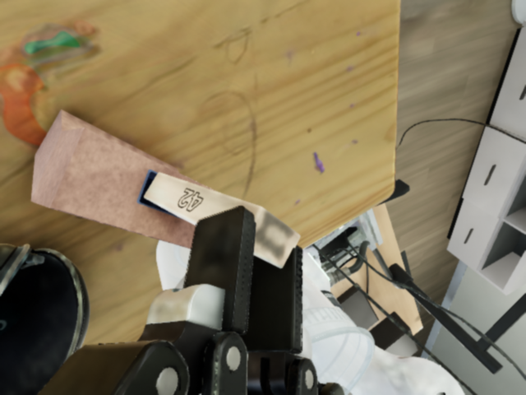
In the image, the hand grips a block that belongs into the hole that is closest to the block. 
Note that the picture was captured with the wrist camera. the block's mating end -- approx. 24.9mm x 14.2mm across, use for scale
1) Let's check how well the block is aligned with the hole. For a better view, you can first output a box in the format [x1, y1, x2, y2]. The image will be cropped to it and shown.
[90, 70, 310, 290]
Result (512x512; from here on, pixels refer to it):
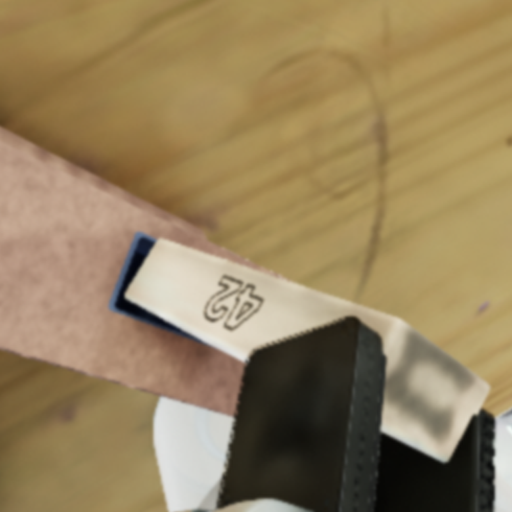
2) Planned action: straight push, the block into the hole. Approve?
No. Swing the block's rear end 7° up in the image and 3° away from the camera, pivoting on its leading end. Roll it 8° counterclockwise, as seen from its rear end. Then slide it straight in.
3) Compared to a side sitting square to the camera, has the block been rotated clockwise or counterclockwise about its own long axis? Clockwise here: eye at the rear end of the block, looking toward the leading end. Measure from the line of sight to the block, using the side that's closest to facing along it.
Clockwise
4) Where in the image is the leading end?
(187, 293)
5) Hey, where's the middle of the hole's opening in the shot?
(180, 293)
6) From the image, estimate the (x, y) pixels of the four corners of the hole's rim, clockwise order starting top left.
(140, 235), (239, 280), (217, 345), (113, 307)
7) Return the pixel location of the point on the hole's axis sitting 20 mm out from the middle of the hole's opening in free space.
(234, 301)
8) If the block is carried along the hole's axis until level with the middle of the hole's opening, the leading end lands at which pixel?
(181, 293)
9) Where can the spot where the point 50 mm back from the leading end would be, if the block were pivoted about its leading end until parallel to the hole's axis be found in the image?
(345, 318)
